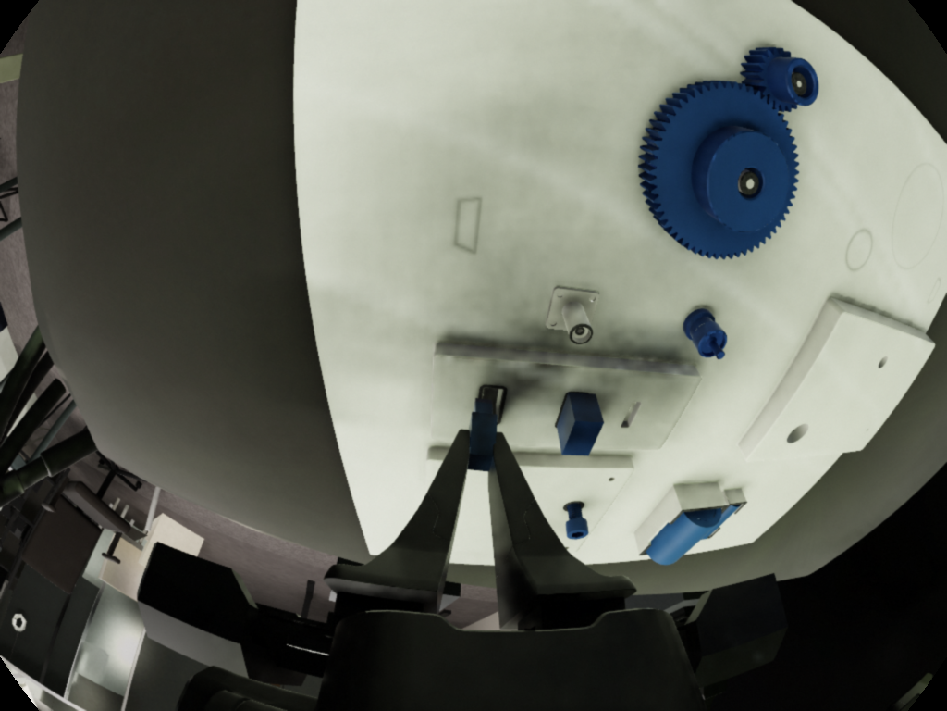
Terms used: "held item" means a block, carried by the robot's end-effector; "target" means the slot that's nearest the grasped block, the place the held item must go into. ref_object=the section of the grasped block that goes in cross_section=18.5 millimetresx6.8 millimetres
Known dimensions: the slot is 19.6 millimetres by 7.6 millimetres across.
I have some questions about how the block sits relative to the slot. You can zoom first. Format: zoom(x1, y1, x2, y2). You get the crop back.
zoom(390, 350, 520, 480)
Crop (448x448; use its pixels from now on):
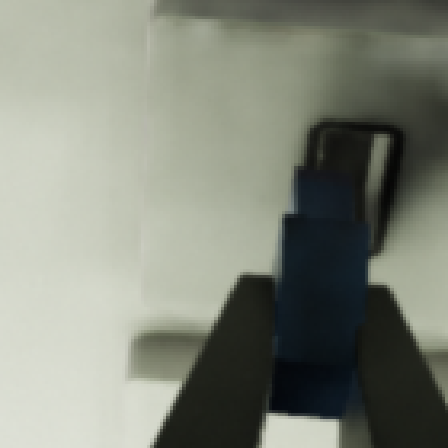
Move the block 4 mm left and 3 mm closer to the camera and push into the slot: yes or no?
No. That move goes the wrong way. Roll the block 2.9 deg counterclockwise, as seen from its tail end. Shift the block 4 mm right and 3 mm closer to the camera. Then guide it straight in.
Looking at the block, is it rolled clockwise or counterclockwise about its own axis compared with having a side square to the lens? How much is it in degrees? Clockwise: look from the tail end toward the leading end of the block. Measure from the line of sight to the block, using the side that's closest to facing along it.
8.9 deg clockwise
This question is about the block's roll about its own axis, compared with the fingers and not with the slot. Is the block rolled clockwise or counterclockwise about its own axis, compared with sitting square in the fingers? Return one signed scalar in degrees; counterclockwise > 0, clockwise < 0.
-3.0
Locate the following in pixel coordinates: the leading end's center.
(311, 224)
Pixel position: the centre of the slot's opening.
(347, 193)
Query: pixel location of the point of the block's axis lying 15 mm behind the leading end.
(311, 317)
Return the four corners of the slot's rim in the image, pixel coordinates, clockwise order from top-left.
(325, 131), (390, 136), (367, 249), (307, 245)
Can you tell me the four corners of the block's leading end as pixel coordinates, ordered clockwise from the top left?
(295, 165), (352, 171), (327, 278), (273, 272)
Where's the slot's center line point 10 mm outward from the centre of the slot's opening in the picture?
(348, 254)
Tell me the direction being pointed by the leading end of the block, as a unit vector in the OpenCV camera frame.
[0.01, -0.59, 0.81]
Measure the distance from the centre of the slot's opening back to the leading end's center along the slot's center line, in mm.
2
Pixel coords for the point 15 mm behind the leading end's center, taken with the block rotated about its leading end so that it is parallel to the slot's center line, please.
(311, 319)
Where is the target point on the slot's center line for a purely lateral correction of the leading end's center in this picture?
(347, 206)
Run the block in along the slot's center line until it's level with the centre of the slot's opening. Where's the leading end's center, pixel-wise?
(311, 211)
